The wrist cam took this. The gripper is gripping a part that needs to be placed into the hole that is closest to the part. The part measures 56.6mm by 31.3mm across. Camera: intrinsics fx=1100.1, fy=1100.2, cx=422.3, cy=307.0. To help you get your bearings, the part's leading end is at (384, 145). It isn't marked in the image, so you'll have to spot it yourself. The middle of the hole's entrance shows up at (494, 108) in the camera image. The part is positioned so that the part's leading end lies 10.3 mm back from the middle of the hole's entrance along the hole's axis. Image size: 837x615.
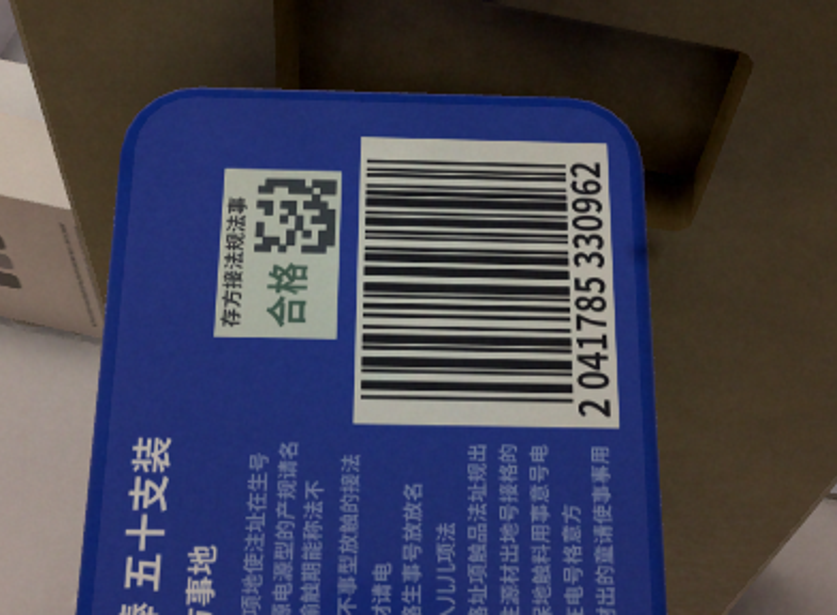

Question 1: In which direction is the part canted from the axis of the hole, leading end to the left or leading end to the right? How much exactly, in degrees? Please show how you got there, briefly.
Leading end at (384, 145)
50 mm back along its center line: (375, 570)
If it were straight, that would be at (262, 518)
The difference has a component of 122.4 px to the right
At about 9.9 px/mm, that's 122.4 / 9.9 = 12.4 mm
Its back end leans asin(12.4 / 50) = 14° that way, so its leading end points to the left
Final answer: 14 degrees left
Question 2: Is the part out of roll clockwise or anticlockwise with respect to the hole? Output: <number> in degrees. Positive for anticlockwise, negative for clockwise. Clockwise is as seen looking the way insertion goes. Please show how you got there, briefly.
Across its leading end, its midline runs from (178, 139) to (586, 150)
Matched to the hole, that would run from (179, 140) to (587, 149)
So it's rolled about 1° clockwise
Final answer: -1
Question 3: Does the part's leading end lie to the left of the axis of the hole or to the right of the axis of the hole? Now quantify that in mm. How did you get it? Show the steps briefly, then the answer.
Leading end at (384, 145), hole at (494, 108)
Gap along the axis ≈ 10.3 mm
Pushed straight in, it lands at (403, 87)
Its miss has a component of 93.4 px to the left
Scale that way ≈ 7.95 px/mm
Offset = 93.4 / 7.95 = 11.7 mm
Final answer: 11.7 mm left
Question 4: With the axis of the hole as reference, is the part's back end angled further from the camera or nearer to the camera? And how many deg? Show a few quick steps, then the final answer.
If it were straight, the part would be seen about 47° from end-on
It's seen about 65° from end-on
Its back end leans 65 - 47 = 18° further from the camera, so its leading end points nearer to the camera
Final answer: 18 degrees further
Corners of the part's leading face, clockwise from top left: (154, 76), (613, 90), (565, 199), (198, 190)
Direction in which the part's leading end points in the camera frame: [0.01, -0.96, 0.29]
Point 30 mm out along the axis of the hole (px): (447, 295)
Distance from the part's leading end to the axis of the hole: 11.8 mm
